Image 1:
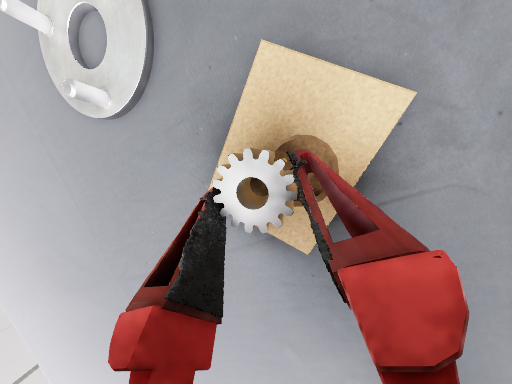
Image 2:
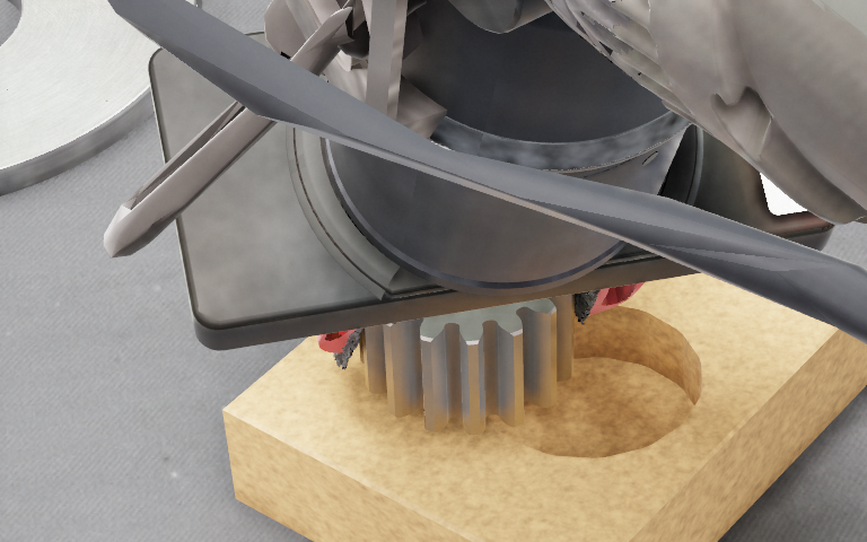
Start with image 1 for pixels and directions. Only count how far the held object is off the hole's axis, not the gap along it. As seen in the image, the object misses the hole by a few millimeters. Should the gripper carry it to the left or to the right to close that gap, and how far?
To the right, 22 mm

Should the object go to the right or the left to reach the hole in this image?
The right

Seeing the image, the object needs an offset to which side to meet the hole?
The right

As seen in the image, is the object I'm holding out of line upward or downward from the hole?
downward

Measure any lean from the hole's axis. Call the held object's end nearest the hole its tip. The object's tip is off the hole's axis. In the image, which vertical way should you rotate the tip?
Down

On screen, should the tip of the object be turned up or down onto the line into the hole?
down

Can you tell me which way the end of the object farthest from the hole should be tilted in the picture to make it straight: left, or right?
Left

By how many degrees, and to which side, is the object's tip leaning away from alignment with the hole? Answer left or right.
2.0 degrees, left

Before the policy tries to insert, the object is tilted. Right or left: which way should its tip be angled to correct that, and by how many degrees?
Right, 2.0 degrees
